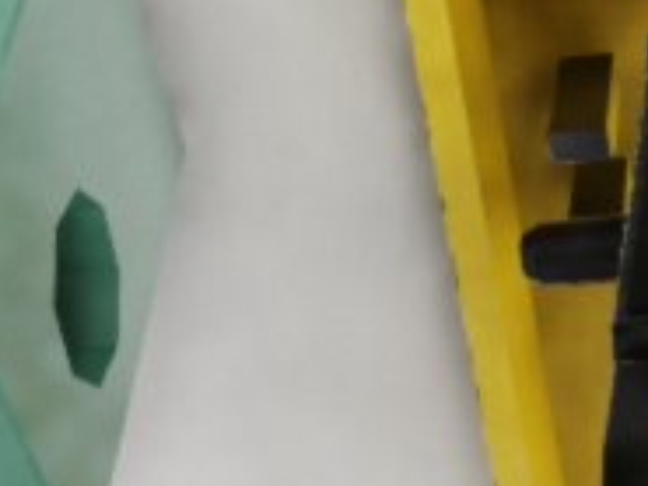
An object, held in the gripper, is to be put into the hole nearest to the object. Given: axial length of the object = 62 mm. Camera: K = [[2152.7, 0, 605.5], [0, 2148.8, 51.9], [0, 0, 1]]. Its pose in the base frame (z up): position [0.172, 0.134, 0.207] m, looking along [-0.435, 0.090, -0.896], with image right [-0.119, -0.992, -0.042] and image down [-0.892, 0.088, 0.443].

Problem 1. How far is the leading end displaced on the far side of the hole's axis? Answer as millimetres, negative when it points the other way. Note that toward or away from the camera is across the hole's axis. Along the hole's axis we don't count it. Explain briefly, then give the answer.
Leading end at x=522, y=256, hole at x=88, y=288
Gap along the axis ≈ 40.9 mm
Pushed straight in, it lands at x=96, y=290
Its miss has a component of 8.4 px farther from the camera
Scale that way ≈ 3.55 px/mm
Offset = 8.4 / 3.55 = 2.4 mm
Final answer: 2.4
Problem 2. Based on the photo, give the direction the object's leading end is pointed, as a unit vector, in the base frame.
[-0.02, 1.00, 0.01]
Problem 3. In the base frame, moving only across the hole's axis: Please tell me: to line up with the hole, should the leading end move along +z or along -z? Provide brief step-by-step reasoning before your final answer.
Move down in the image ≈ -0.3 mm, along [-0.86, 0.00, 0.52]
Move farther from the camera ≈ -2.4 mm, along [-0.52, 0.00, -0.86]
z: -0.3 × 0.52 + -2.4 × -0.86 = 1.9 mm
Final answer: +z
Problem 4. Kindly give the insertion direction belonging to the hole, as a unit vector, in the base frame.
[0.00, 1.00, 0.00]
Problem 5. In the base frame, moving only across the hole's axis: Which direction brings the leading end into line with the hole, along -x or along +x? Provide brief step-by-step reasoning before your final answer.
Move down in the image ≈ -0.3 mm, along [-0.86, 0.00, 0.52]
Move farther from the camera ≈ -2.4 mm, along [-0.52, 0.00, -0.86]
x: -0.3 × -0.86 + -2.4 × -0.52 = 1.5 mm
Final answer: +x
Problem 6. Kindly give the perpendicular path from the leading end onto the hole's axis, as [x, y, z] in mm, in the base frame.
[1.5, 0.0, 1.9]
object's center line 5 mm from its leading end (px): x=575, y=251
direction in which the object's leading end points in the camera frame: [-0.99, 0.11, 0.09]
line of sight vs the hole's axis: 71°
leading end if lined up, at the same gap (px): x=518, y=253
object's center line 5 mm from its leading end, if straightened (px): x=575, y=252
